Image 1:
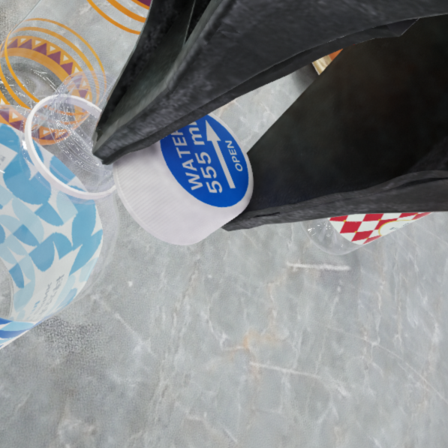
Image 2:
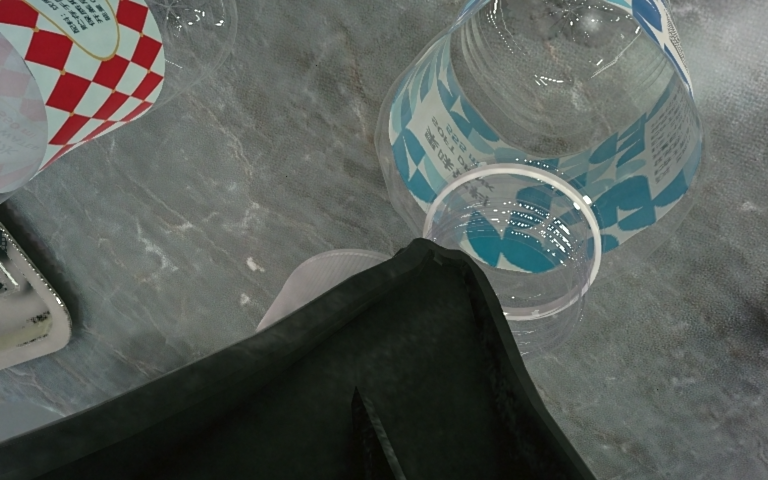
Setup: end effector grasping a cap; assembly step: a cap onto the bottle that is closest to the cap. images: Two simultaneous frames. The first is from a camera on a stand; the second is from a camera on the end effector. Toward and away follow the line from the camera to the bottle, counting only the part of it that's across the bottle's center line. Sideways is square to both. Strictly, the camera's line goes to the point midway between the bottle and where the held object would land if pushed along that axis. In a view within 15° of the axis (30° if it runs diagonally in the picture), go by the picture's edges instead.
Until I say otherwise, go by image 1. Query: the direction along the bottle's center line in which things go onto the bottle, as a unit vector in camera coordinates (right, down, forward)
[-0.52, 0.42, 0.74]

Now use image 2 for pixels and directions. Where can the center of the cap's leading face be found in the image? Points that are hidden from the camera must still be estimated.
[367, 327]

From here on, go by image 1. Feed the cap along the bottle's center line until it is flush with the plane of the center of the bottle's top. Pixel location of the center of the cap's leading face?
[164, 188]

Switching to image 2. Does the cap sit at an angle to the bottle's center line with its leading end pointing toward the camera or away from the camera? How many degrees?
0°

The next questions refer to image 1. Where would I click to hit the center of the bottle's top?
[110, 114]

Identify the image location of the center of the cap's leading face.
[166, 186]

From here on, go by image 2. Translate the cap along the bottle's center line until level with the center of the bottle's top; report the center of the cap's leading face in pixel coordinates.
[368, 324]

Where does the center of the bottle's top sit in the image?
[492, 297]

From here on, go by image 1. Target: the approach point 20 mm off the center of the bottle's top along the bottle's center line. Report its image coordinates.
[159, 66]

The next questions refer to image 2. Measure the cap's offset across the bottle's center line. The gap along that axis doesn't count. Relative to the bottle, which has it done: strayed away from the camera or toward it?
away

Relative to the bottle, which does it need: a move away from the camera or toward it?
toward

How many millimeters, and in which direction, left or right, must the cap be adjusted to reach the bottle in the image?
16.6 mm, right

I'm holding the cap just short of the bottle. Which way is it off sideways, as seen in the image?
Left.

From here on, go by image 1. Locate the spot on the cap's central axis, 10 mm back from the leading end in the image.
[192, 166]

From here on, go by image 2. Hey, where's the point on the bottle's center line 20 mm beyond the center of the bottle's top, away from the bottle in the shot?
[468, 388]

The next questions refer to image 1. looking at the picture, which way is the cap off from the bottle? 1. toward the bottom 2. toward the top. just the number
1

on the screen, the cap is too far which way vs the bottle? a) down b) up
a
